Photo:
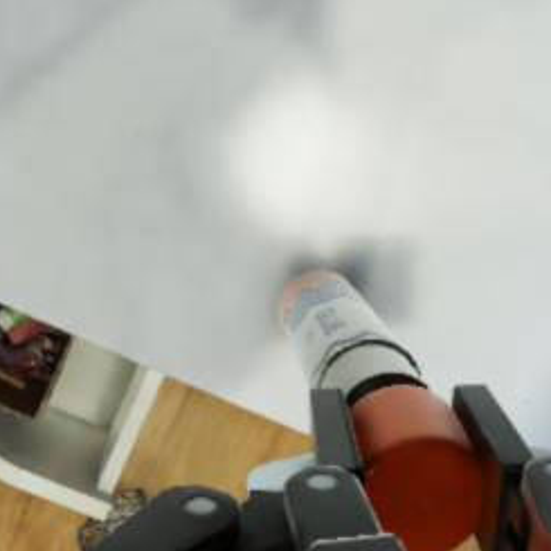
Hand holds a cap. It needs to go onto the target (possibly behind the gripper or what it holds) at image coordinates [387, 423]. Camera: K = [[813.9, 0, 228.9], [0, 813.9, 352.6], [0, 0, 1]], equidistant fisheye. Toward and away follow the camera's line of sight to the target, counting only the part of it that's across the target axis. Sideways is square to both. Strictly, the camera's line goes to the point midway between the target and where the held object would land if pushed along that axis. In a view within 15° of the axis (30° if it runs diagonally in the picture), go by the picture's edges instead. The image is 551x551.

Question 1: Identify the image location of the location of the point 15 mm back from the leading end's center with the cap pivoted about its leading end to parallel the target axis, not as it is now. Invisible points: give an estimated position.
(416, 476)
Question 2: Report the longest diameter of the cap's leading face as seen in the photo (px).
130
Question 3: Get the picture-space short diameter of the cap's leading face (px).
113
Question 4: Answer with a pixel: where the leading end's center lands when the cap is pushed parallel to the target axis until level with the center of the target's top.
(389, 429)
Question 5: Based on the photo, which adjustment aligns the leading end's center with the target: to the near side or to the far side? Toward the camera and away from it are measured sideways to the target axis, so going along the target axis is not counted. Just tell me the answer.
near side
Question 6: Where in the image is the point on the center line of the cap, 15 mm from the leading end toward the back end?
(411, 480)
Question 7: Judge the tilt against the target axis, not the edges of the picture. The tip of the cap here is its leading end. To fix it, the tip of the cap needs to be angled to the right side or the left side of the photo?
It needs to be angled to the left side.
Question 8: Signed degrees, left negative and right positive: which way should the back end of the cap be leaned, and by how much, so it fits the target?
+5°
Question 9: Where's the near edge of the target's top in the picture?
(362, 380)
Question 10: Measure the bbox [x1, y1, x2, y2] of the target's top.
[334, 372, 439, 472]
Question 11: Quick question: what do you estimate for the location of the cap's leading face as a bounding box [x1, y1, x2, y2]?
[334, 385, 461, 501]
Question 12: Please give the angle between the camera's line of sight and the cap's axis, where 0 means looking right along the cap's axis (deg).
29
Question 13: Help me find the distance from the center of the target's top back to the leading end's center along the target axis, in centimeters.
0.82
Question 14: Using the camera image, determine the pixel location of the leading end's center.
(398, 445)
